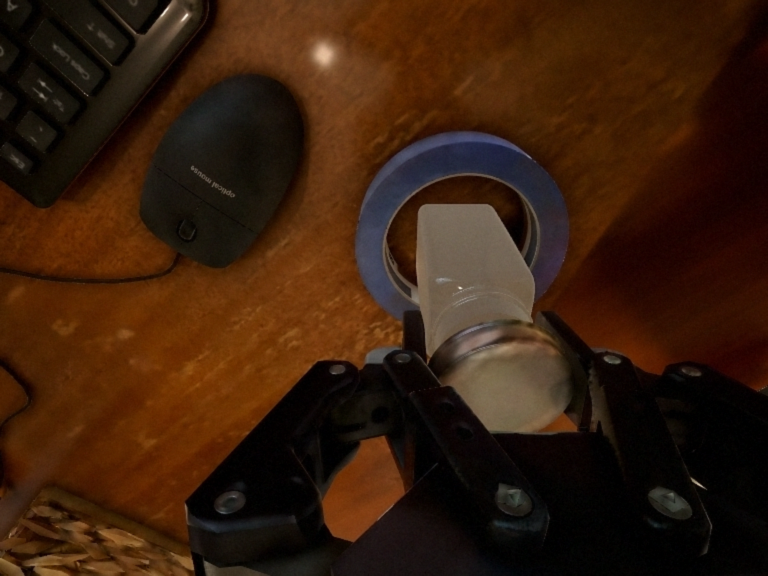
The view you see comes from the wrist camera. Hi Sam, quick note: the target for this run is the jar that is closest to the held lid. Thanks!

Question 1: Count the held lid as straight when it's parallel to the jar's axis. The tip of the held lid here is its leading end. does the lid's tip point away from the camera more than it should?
no
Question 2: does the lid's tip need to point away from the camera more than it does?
yes
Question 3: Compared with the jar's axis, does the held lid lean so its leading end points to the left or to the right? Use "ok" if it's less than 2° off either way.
ok
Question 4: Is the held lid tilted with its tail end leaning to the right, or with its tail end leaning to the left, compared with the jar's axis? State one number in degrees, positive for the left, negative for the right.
-1
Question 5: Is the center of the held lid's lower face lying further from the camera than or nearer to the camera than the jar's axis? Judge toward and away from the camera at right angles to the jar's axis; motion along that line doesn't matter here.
nearer
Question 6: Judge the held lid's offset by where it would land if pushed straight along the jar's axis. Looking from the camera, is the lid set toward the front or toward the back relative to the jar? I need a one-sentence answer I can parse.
It is set toward the front.
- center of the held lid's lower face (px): (494, 372)
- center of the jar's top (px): (487, 354)
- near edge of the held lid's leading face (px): (479, 321)
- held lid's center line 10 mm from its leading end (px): (501, 396)
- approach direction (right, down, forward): [0.02, -0.51, 0.86]
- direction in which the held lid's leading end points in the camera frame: [-0.01, -0.56, 0.83]
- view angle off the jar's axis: 41°
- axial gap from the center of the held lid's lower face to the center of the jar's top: 15.6 mm
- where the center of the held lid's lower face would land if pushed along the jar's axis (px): (485, 343)
